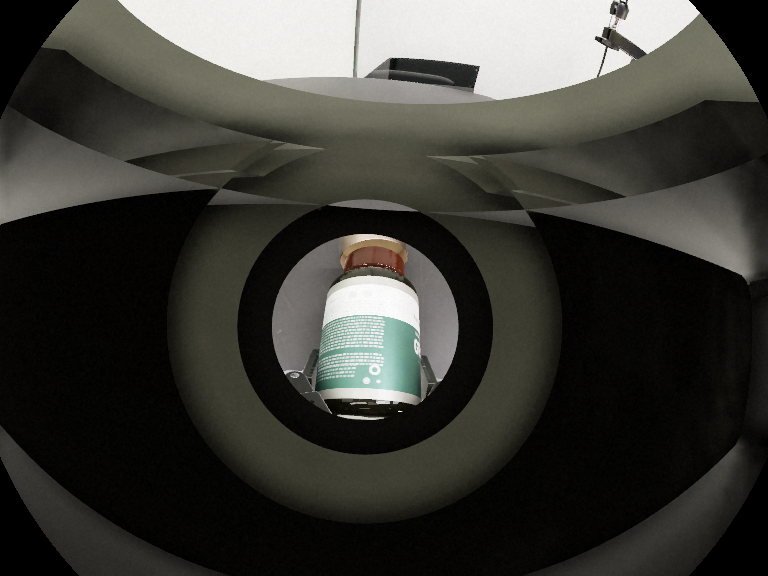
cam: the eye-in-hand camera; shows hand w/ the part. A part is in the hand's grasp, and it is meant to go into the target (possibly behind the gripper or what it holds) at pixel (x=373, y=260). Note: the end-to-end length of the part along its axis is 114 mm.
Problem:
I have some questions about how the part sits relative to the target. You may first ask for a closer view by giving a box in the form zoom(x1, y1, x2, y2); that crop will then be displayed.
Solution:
zoom(230, 210, 470, 450)
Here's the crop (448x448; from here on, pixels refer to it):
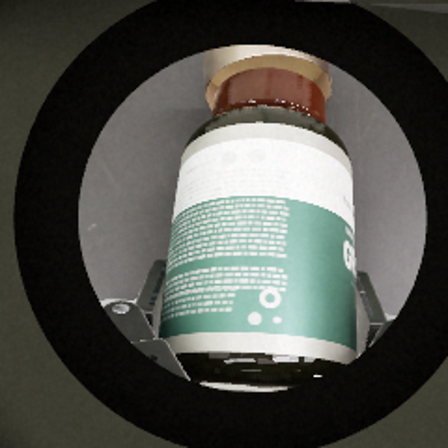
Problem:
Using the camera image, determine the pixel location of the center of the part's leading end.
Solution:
[269, 105]
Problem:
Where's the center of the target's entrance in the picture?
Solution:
[268, 93]
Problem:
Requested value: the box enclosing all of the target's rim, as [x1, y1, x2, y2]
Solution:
[207, 54, 330, 126]
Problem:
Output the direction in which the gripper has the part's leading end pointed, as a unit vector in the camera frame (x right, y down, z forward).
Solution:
[0.03, -0.83, 0.56]
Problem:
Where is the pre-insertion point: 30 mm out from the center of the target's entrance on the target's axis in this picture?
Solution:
[274, 157]
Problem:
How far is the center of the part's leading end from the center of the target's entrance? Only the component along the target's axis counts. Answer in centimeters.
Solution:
0.58 cm
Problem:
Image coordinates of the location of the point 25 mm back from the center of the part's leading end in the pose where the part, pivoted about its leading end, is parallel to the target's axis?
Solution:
[274, 159]
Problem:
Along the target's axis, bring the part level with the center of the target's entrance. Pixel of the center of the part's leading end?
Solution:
[268, 93]
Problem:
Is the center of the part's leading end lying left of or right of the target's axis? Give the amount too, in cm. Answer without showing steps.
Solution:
0.00 cm
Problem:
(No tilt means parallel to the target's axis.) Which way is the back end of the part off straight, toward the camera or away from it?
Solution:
Toward the camera, by 5°.
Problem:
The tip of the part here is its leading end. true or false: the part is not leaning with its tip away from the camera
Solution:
false
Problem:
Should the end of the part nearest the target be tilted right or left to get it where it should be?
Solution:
left
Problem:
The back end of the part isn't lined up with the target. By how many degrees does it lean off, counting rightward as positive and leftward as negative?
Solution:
-6°
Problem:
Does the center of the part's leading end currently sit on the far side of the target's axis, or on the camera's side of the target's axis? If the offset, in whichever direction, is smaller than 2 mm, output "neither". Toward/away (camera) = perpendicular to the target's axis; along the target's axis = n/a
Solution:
neither
